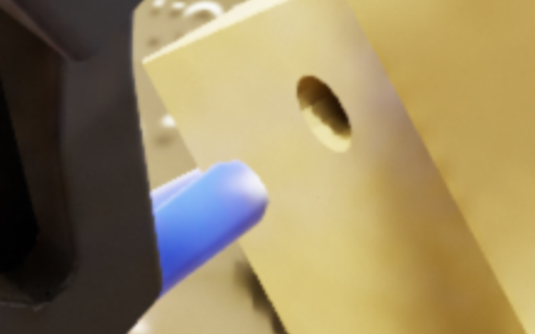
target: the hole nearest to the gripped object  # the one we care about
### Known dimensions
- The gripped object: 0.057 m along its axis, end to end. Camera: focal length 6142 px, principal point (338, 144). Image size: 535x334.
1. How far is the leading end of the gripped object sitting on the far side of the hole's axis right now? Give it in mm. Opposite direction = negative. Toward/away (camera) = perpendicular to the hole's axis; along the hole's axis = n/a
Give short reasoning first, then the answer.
Leading end at (253, 181), hole at (324, 113)
Gap along the axis ≈ 9.2 mm
Pushed straight in, it lands at (327, 137)
Its miss has a component of 9.2 px away from the camera
Scale that way ≈ 4.91 px/mm
Offset = 9.2 / 4.91 = 1.9 mm
Answer: 1.9
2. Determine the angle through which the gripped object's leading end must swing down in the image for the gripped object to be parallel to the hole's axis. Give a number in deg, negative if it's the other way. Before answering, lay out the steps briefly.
Leading end at (253, 181)
10 mm back along its center line: (173, 242)
If it were straight, that would be at (170, 230)
The difference has a component of 12.0 px down in the image
At about 10.72 px/mm, that's 12.0 / 10.72 = 1.1 mm
Its back end leans asin(1.1 / 10) = 6° that way, so its leading end points up in the image
Answer: 6
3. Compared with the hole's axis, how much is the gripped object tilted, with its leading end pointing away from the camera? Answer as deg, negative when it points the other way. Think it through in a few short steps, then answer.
If it were straight, the gripped object would be seen about 63° from end-on
It's seen about 70° from end-on
Its back end leans 70 - 63 = 7° away from the camera, so its leading end points towards the camera
Answer: -7
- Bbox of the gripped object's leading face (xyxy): [231, 153, 275, 209]
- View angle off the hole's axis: 62 degrees
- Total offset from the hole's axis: 2.9 mm
